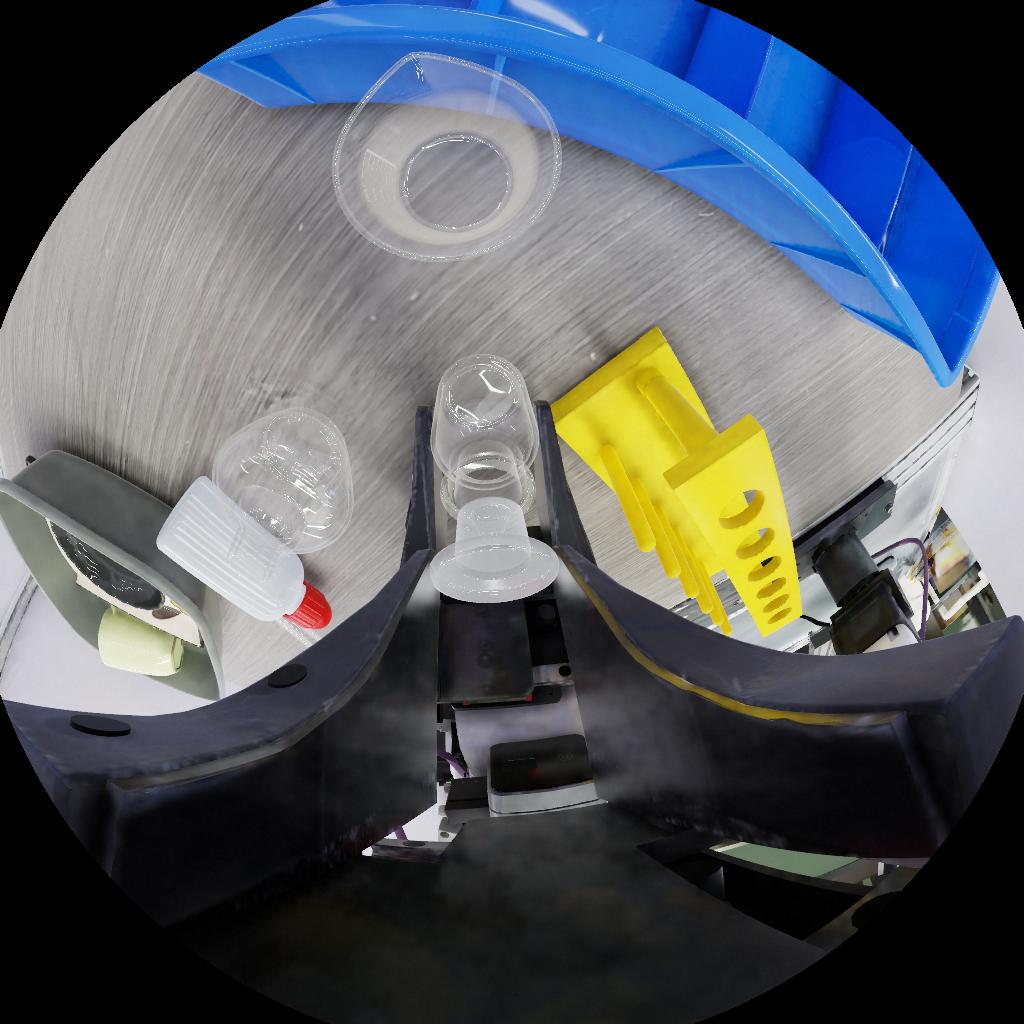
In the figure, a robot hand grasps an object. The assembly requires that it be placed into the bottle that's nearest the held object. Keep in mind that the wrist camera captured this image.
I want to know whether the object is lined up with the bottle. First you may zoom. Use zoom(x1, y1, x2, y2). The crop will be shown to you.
zoom(380, 430, 590, 640)
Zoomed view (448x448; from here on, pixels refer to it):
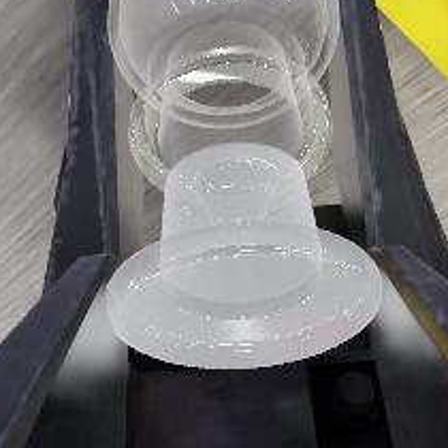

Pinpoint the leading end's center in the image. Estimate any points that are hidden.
[235, 185]

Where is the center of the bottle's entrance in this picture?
[231, 141]

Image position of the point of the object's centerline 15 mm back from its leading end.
[241, 271]

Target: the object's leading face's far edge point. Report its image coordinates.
[237, 223]

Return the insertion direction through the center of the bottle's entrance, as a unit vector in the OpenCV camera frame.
[-0.09, -0.70, 0.70]

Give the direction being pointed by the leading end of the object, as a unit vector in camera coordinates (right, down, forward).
[-0.09, -0.81, 0.58]

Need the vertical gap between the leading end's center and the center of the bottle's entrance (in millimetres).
9.8 mm

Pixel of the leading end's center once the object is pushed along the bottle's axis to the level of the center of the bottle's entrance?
[232, 142]

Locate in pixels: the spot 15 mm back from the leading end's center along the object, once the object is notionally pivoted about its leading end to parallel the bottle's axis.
[240, 261]

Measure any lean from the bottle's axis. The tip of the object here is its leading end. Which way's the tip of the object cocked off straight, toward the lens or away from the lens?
Toward

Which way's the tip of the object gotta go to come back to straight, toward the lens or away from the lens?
Away
